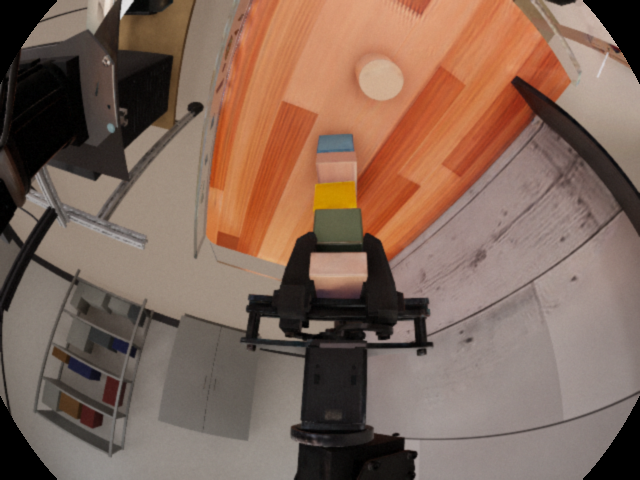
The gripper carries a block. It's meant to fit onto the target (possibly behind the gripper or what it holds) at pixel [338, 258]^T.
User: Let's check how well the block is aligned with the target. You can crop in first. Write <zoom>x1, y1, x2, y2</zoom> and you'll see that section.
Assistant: <zoom>260, 210, 370, 320</zoom>
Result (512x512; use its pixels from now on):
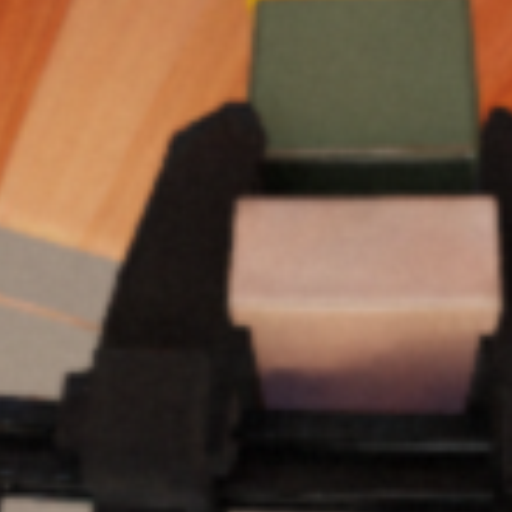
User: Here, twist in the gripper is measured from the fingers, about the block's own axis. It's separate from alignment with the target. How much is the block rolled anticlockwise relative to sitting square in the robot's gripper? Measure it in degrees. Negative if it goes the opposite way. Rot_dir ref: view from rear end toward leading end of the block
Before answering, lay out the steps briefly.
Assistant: Across its leading end, its midline runs from (248, 259) to (488, 260)
Square in the fingers, that would run from (248, 258) to (488, 261)
So it's rolled about 2° anticlockwise
Final answer: 2
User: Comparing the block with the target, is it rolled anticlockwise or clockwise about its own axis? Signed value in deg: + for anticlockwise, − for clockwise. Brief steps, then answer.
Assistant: Across its leading end, its midline runs from (248, 259) to (488, 260)
Matched to the target, that would run from (248, 260) to (488, 258)
So it's rolled about 1° clockwise
Final answer: -1
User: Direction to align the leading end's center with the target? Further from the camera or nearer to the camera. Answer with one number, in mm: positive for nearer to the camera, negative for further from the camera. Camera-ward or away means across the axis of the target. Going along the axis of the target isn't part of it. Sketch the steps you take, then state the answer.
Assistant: Leading end at (368, 260), target at (366, 225)
Gap along the axis ≈ 8.5 mm
Pushed straight on, it lands at (368, 204)
Its miss has a component of 20.7 px nearer to the camera
Scale that way ≈ 4.41 px/mm
Offset = 20.7 / 4.41 = 4.7 mm
Final answer: -4.7
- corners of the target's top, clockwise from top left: (238, 158), (485, 154), (476, 282), (265, 284)
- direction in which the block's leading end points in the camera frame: [0.06, -0.79, 0.60]
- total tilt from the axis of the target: 1 deg
